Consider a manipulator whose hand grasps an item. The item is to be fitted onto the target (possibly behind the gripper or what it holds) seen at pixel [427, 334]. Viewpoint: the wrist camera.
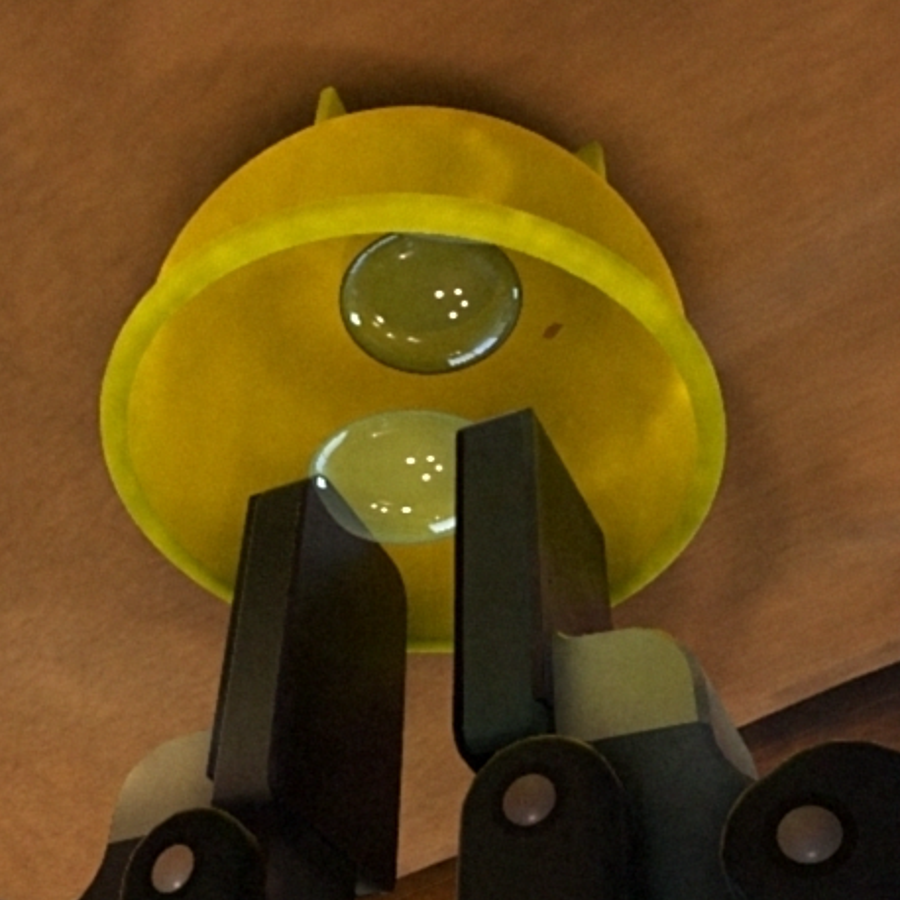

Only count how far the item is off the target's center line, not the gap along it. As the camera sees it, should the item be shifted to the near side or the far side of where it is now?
the near side

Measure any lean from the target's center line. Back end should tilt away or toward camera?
toward

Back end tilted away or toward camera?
away

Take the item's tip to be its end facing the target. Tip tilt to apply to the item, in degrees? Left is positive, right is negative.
-5°

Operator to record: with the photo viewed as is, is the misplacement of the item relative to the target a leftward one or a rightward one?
Leftward

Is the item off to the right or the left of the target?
It's off to the left.
